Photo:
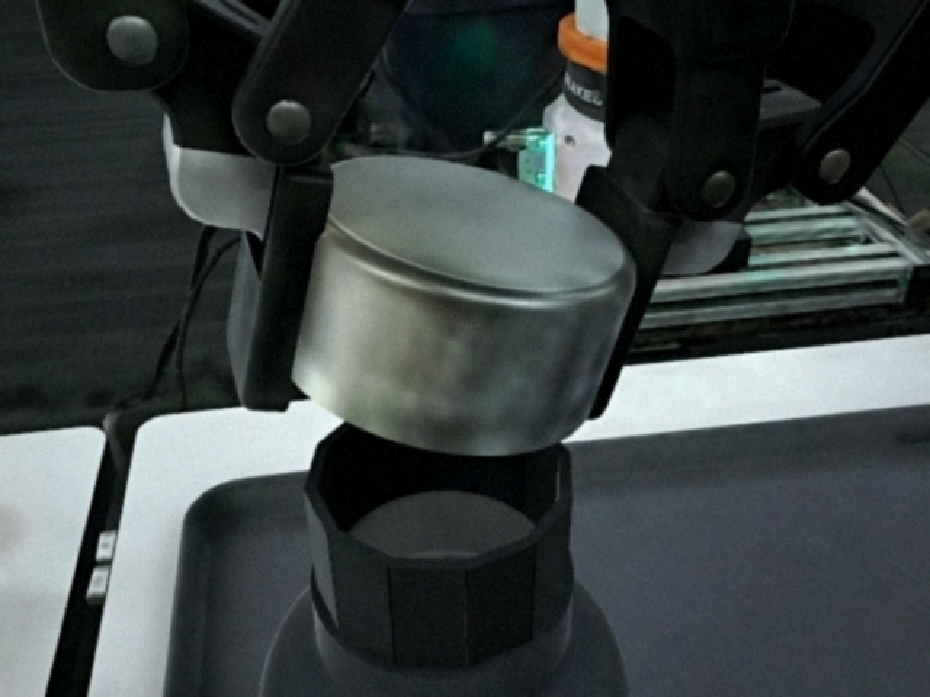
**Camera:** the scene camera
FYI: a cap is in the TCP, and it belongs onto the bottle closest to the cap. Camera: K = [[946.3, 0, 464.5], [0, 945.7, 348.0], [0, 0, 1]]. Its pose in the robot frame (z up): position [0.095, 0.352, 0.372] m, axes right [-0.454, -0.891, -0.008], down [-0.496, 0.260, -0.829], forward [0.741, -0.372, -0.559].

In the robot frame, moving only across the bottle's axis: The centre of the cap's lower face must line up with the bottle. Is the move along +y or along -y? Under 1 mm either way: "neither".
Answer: +y

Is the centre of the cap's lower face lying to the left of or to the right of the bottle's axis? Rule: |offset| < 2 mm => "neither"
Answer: neither

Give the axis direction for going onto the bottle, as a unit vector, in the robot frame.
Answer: [0.00, 0.00, -1.00]

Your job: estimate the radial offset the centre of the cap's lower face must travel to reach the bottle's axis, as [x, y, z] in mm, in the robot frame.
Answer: [-3.4, 1.4, 0.0]

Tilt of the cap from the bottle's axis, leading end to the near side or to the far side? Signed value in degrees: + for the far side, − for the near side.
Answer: -4

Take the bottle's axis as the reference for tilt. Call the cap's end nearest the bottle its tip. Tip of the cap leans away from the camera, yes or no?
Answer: No

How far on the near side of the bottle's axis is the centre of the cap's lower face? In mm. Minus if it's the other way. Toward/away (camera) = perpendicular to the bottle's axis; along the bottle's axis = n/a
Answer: -4

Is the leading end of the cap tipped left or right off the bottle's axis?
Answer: Left
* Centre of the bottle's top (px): (440, 469)
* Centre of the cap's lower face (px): (436, 358)
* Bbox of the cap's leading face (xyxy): [273, 282, 592, 457]
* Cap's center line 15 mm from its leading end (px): (458, 272)
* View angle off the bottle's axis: 49 degrees
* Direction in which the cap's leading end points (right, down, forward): [-0.23, 0.85, 0.47]
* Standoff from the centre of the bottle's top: 20 mm
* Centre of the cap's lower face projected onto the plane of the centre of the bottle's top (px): (439, 455)
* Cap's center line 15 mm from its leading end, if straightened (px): (433, 274)
